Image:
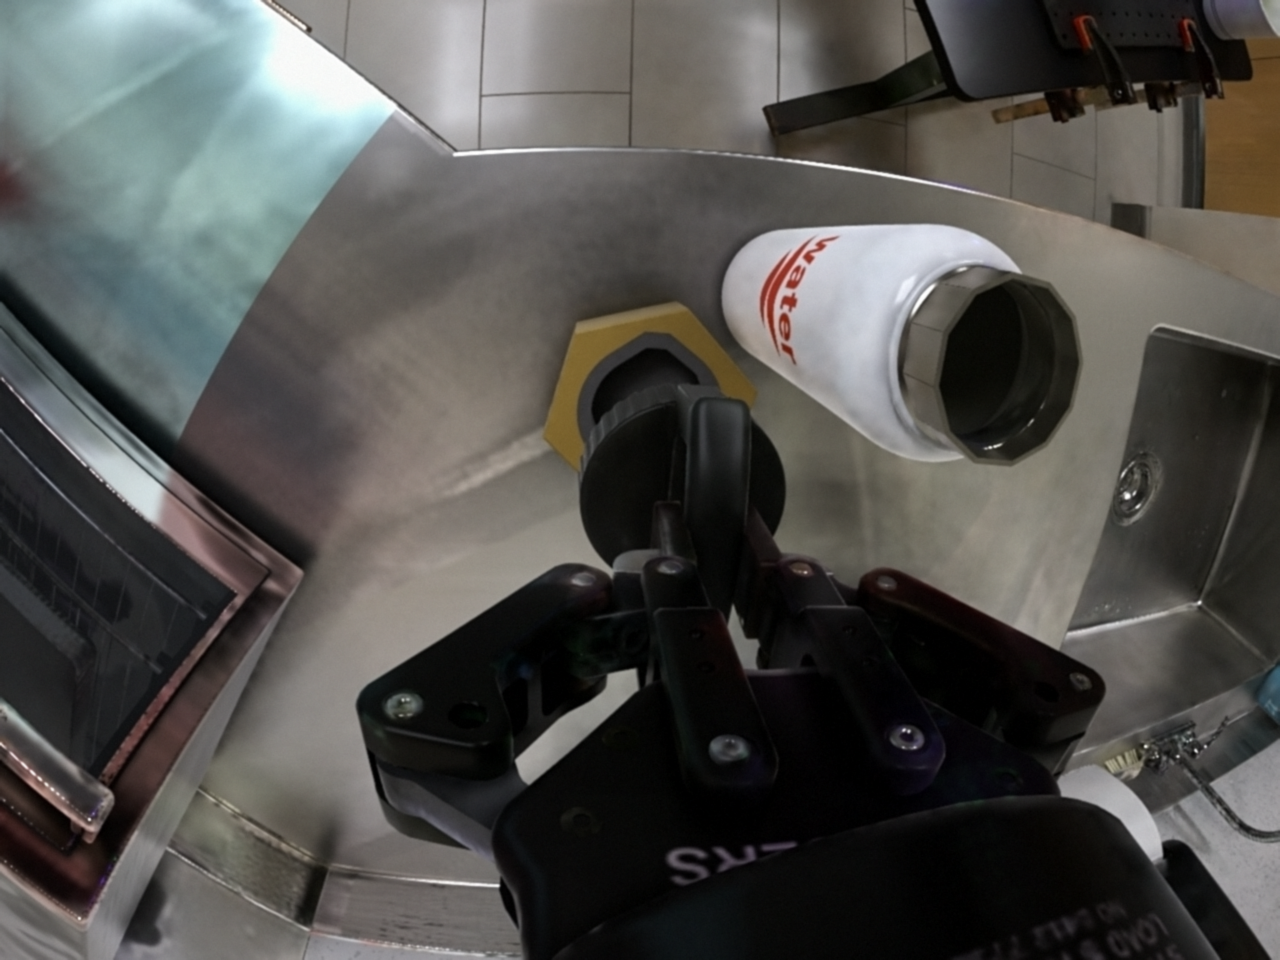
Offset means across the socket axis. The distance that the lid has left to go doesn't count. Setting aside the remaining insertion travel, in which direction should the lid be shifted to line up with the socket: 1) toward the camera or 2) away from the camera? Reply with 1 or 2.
2

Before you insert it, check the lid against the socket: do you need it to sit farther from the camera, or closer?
Farther
